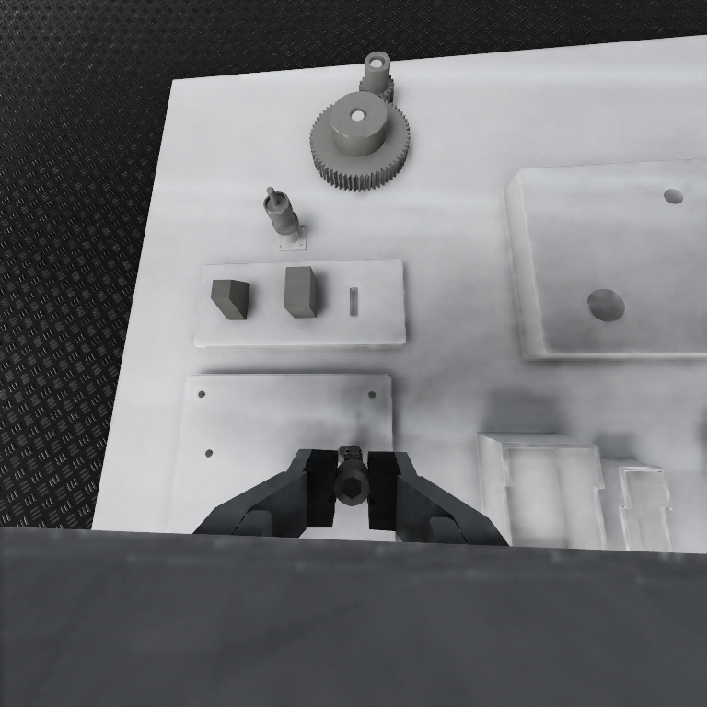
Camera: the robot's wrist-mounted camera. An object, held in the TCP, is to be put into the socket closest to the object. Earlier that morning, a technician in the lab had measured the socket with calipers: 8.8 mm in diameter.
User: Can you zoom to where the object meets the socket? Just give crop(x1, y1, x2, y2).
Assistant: crop(310, 410, 410, 510)
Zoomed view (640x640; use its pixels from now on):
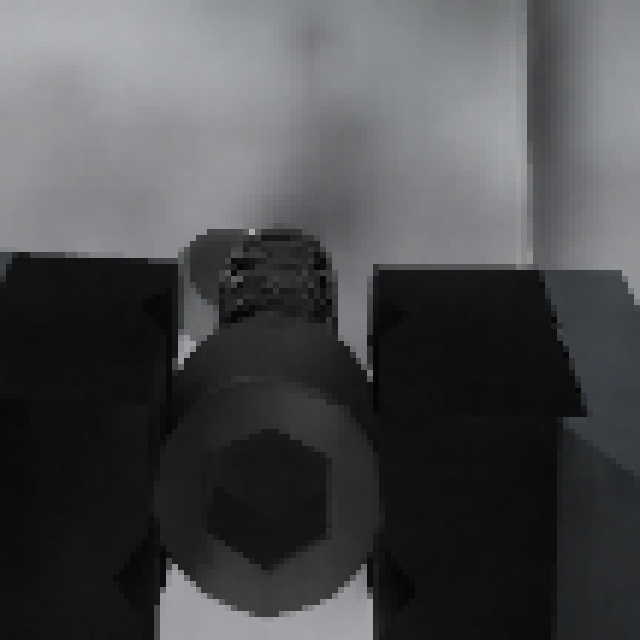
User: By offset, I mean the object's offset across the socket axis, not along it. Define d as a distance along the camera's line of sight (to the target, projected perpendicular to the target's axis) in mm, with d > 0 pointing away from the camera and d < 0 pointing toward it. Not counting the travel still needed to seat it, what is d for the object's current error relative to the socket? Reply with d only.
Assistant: -2.6
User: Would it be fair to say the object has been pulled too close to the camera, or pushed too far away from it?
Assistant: pulled
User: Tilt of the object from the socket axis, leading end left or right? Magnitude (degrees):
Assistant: Left, 4°
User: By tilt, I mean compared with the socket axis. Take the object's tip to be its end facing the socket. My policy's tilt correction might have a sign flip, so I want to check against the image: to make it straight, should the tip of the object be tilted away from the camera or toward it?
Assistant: The tip should be tilted away from the camera.
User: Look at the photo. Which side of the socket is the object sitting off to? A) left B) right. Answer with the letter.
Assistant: B
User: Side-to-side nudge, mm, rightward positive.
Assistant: -3.4 mm
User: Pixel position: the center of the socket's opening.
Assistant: (229, 290)
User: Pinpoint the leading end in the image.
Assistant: (279, 279)
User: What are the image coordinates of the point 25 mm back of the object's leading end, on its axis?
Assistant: (270, 463)
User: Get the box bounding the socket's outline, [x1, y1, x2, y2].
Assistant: [171, 229, 287, 352]
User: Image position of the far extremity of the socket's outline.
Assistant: (214, 350)
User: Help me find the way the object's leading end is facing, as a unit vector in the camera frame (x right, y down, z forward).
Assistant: [0.02, 0.05, 1.00]
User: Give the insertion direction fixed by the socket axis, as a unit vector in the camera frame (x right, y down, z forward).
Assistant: [0.06, 0.17, 0.98]
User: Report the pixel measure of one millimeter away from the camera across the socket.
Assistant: 13.8
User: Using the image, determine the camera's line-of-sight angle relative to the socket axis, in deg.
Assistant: 17°
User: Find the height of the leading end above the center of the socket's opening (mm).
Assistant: 2.9 mm
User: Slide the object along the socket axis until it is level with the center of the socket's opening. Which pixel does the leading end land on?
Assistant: (281, 268)
